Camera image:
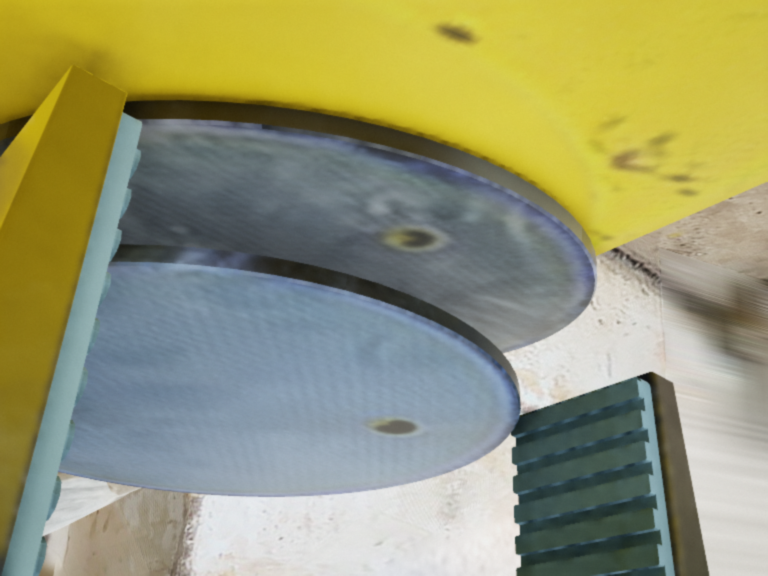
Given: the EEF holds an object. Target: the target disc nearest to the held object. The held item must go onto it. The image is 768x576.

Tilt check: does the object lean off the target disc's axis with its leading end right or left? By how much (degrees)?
1° left
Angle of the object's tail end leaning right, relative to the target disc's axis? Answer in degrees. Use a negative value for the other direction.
1
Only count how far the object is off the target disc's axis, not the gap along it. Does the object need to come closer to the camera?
Yes.
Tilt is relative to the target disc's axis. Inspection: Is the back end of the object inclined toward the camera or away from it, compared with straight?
The back end is inclined 9° toward the camera.
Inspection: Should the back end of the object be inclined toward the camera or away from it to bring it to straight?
The back end should be inclined 9° away from the camera.
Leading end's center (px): (214, 402)
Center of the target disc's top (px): (272, 289)
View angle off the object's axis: 70°
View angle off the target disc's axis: 71°
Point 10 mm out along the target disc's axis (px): (265, 358)
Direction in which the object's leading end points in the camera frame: [0.02, -0.88, 0.48]
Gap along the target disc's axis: 14 mm
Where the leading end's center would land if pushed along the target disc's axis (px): (227, 308)
